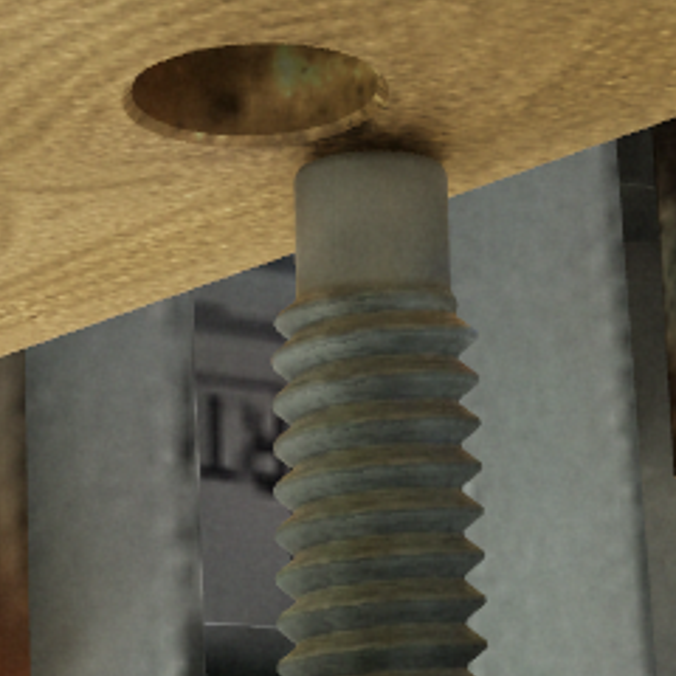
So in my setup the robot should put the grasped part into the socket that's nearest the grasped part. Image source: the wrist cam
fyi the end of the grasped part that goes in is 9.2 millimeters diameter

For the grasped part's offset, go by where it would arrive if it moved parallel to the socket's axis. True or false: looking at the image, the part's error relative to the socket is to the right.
True
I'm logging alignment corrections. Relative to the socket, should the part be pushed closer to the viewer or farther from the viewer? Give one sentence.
It should be pushed closer to the viewer.
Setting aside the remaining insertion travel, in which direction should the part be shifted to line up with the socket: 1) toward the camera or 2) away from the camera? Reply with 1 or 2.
1
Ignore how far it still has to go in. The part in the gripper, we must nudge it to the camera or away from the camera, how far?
To the camera, 8.9 mm.
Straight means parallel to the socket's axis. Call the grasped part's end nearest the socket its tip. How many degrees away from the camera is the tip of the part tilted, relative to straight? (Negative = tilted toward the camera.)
-7.4°
